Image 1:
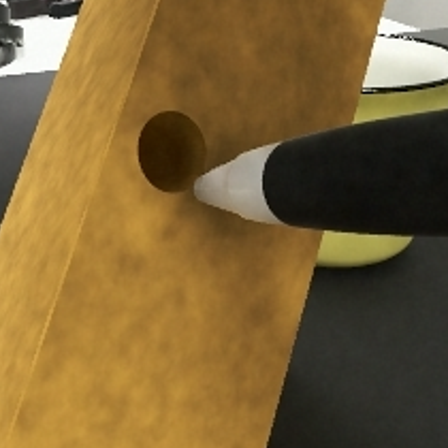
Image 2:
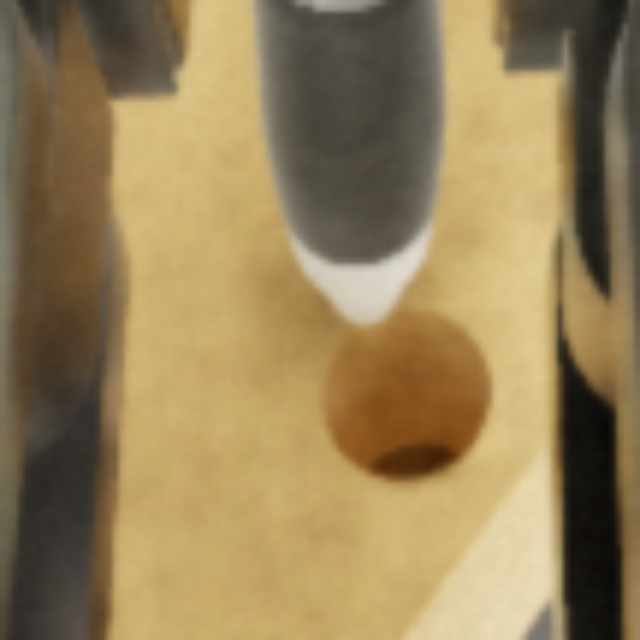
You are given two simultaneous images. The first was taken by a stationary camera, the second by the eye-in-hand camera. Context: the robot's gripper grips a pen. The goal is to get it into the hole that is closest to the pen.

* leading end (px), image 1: [203, 188]
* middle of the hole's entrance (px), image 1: [173, 152]
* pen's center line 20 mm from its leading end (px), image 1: [305, 182]
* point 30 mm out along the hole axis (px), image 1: [346, 124]
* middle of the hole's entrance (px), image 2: [406, 393]
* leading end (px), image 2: [365, 299]
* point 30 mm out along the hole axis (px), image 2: [388, 212]
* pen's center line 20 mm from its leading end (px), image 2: [358, 183]
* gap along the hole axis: 0.8 mm
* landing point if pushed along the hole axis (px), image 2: [366, 304]
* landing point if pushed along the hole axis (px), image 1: [199, 189]

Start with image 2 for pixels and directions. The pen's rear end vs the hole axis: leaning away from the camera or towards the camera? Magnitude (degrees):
1° towards

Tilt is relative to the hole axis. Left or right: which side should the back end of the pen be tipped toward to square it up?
Left

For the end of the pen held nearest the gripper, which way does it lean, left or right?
right

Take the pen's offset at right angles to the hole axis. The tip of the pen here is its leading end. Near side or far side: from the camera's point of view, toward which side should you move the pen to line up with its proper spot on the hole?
Near side

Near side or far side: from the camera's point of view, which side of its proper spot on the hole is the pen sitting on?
Far side

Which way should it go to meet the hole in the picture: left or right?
Right

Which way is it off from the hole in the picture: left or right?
Left

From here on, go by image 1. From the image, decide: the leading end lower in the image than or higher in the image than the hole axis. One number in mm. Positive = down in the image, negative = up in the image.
6.0

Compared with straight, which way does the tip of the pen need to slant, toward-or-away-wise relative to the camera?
Toward the camera

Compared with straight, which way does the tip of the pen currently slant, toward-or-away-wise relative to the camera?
Away from the camera
